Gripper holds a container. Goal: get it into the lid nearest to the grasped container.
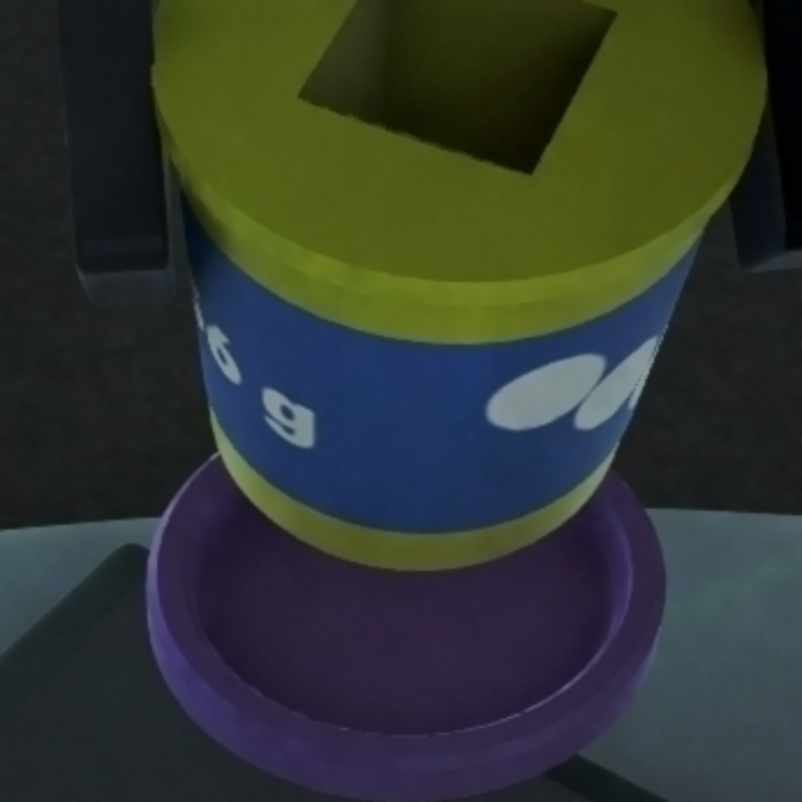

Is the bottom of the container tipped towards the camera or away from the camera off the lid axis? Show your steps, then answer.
If it were straight, the container would be seen about 47° from end-on
It's seen about 38° from end-on
Its upper end leans 47 - 38 = 9° towards the camera, so its bottom points away from the camera
Answer: away
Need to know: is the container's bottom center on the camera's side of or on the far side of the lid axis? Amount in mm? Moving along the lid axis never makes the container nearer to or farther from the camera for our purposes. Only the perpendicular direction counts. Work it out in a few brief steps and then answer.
Bottom at [416, 409], lid at [406, 561]
Gap along the axis ≈ 20.9 mm
Pushed straight in, it lands at [409, 565]
Its miss has a component of 4.3 px towards the camera
Scale that way ≈ 7.38 px/mm
Offset = 4.3 / 7.38 = 0.6 mm
Answer: camera's side, 0.6 mm
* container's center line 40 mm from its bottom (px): [445, 98]
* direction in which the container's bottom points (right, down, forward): [-0.06, 0.60, 0.80]
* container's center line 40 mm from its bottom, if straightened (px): [431, 48]
